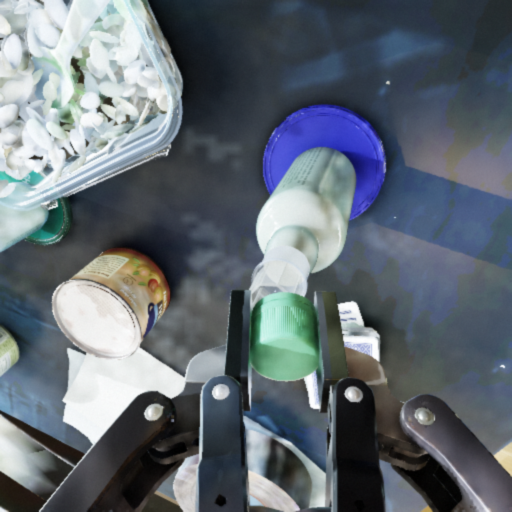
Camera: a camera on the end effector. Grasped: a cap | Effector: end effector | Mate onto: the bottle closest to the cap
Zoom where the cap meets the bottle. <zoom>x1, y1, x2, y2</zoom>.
<zoom>230, 240, 390, 400</zoom>
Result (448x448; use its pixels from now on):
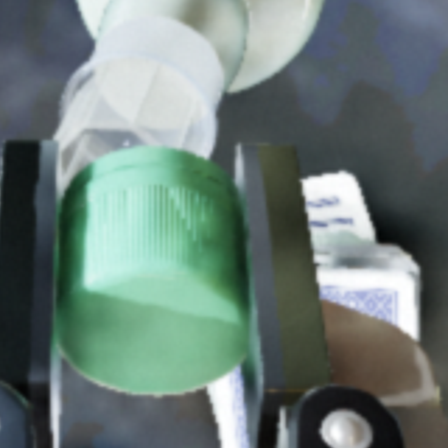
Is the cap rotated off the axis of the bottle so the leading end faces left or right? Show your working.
Leading end at [151, 212]
20 mm back along its center line: [154, 331]
If it were straight, that would be at [117, 309]
The difference has a component of 43.6 px right
At about 8.26 px/mm, that's 43.6 / 8.26 = 5.3 mm
Its back end leans asin(5.3 / 20) = 15° that way, so its leading end points left
=> Left
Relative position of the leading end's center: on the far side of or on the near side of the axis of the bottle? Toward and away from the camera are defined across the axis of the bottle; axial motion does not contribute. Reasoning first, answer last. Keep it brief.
Leading end at [151, 212], bottle at [114, 178]
Gap along the axis ≈ 7.2 mm
Pushed straight on, it lands at [162, 181]
Its miss has a component of 14.9 px to the near side
Scale that way ≈ 5.61 px/mm
Offset = 14.9 / 5.61 = 2.7 mm
=> Near side
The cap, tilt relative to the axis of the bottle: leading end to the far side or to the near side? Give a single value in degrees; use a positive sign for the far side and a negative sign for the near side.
-5
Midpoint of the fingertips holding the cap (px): [151, 189]
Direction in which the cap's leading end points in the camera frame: [0.03, -0.62, 0.78]
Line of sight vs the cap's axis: 46 degrees
